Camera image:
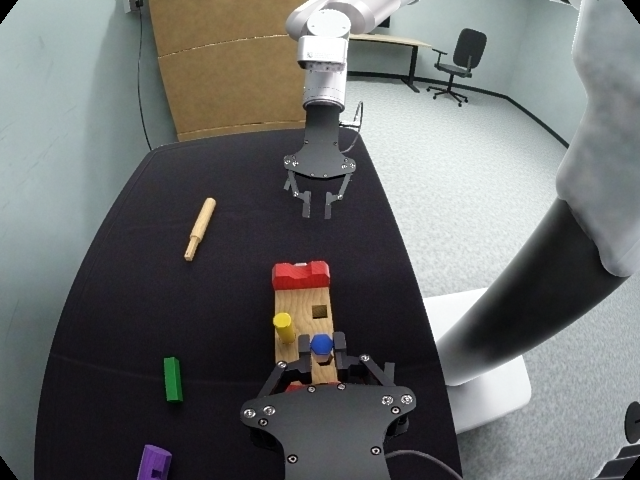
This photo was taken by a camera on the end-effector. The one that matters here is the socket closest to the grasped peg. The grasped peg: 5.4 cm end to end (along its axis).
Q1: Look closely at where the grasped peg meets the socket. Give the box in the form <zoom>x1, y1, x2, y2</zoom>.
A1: <zoom>260, 300, 360, 400</zoom>
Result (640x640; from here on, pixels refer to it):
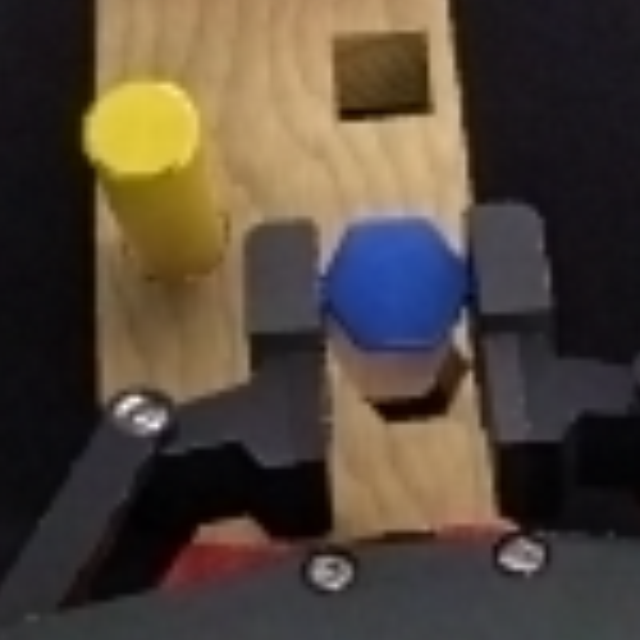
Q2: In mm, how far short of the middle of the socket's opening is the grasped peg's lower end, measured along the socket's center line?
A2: Can't tell exactly at this size: roughly 7 to 34 mm. A closer look would help.
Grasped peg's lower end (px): (390,346)
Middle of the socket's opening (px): (410,371)
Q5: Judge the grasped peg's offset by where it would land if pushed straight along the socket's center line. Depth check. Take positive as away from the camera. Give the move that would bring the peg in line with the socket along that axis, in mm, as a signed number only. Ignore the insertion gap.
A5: +2.0
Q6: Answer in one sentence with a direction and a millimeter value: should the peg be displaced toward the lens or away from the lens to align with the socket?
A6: It should be displaced 2.0 mm away from the lens.
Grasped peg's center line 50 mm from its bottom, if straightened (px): (393,222)
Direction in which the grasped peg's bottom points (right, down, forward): [0.00, 0.53, 0.85]
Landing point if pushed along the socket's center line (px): (390,383)
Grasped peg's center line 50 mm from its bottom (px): (394,288)
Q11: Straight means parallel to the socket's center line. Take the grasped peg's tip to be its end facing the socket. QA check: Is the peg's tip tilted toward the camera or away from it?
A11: The tip is tilted 9° away from the camera.
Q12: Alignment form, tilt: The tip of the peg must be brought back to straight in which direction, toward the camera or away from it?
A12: The tip must be brought back 9° toward the camera.
